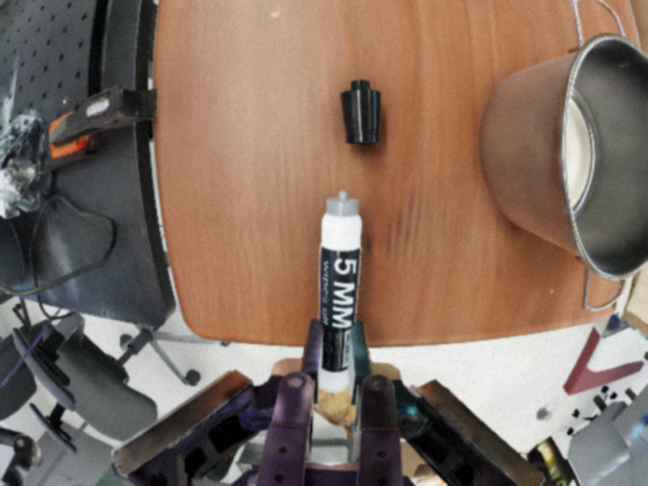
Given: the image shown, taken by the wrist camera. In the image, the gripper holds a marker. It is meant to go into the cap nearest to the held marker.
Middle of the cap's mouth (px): (362, 143)
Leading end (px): (343, 190)
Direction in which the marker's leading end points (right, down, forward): [0.03, -0.95, -0.30]
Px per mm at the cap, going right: 2.2
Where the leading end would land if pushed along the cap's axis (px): (341, 142)
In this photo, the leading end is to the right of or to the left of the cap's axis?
Left
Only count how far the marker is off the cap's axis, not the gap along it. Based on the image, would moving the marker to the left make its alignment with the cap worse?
Yes
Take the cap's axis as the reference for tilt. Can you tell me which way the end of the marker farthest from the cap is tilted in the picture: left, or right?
Left
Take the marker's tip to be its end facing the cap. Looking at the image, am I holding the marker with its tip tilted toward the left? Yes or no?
No
